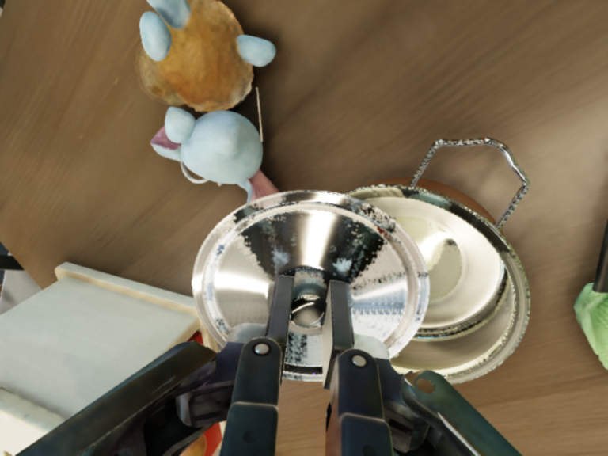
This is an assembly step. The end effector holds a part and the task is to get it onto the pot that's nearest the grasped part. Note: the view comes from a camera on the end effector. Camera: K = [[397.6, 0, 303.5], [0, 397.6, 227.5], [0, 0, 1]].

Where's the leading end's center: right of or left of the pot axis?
Left
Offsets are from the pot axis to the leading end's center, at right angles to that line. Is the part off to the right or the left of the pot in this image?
The left
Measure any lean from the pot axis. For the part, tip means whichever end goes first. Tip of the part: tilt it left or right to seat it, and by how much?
Right by 21°
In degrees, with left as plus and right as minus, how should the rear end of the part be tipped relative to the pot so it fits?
+21°
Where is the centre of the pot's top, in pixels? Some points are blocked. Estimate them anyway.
(396, 296)
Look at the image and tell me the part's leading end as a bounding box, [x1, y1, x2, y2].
[195, 189, 426, 376]
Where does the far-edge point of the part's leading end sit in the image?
(277, 372)
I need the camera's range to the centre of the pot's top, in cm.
17.7 cm
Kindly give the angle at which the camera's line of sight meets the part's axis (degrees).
38
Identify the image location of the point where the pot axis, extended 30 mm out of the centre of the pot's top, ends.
(377, 341)
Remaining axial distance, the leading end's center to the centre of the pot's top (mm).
17 mm
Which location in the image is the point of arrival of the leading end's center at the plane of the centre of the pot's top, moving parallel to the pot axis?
(324, 275)
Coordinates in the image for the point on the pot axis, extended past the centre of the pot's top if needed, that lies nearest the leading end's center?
(386, 320)
